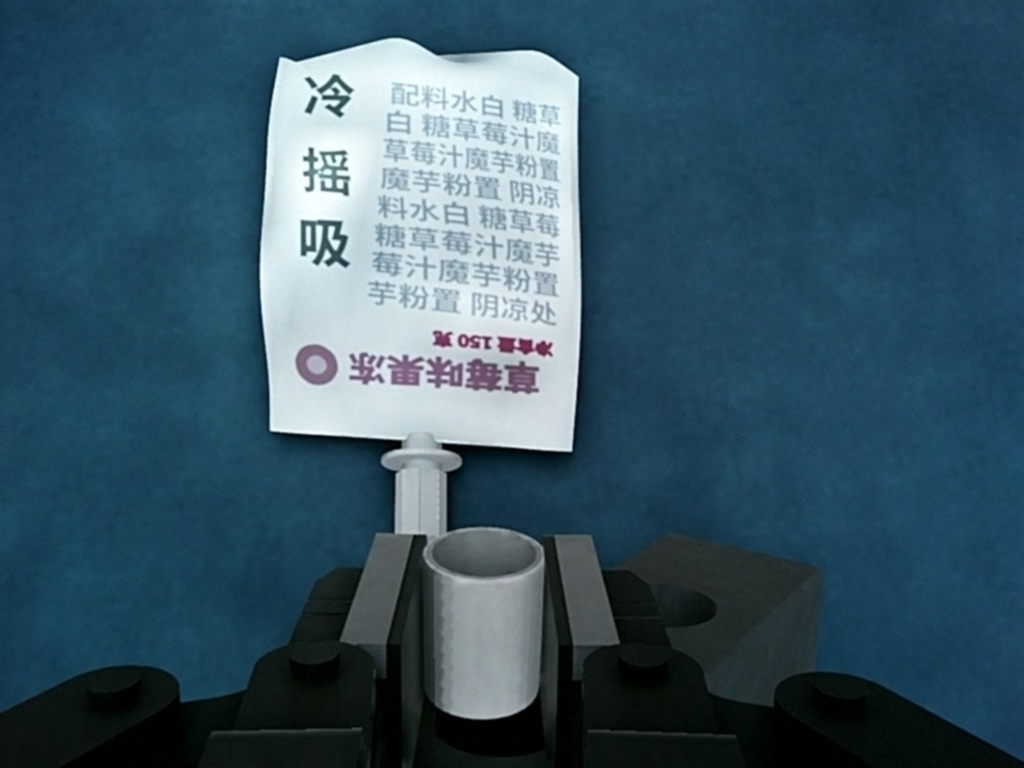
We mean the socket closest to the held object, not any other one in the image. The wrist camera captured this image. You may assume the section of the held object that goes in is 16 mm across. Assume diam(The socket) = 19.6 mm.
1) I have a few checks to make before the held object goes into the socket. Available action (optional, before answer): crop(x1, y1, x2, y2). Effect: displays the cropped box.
crop(350, 418, 700, 768)
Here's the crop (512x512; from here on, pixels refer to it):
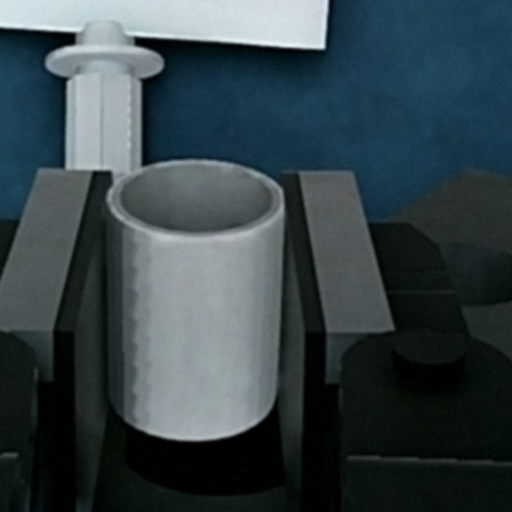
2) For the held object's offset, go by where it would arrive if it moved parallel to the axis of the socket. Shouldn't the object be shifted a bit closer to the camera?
No
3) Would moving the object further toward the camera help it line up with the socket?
No
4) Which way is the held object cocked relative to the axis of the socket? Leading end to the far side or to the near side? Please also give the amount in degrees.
far side, 5°
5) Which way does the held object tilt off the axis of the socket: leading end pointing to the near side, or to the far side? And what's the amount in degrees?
far side, 5°
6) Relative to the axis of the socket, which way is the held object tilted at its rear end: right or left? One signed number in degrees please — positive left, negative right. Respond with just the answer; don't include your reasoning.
0
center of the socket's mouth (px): (218, 443)
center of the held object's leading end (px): (192, 394)
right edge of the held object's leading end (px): (275, 396)
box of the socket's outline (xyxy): [119, 396, 316, 496]
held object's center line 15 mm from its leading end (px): (195, 250)
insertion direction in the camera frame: [-0.02, 0.98, 0.22]
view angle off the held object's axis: 57°
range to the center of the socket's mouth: 17.5 cm
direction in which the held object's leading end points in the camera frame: [-0.03, 0.95, 0.30]
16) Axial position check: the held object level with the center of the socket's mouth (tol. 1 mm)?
no
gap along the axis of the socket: 9.6 mm
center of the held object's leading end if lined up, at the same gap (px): (220, 354)
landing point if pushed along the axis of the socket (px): (190, 487)
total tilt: 5°
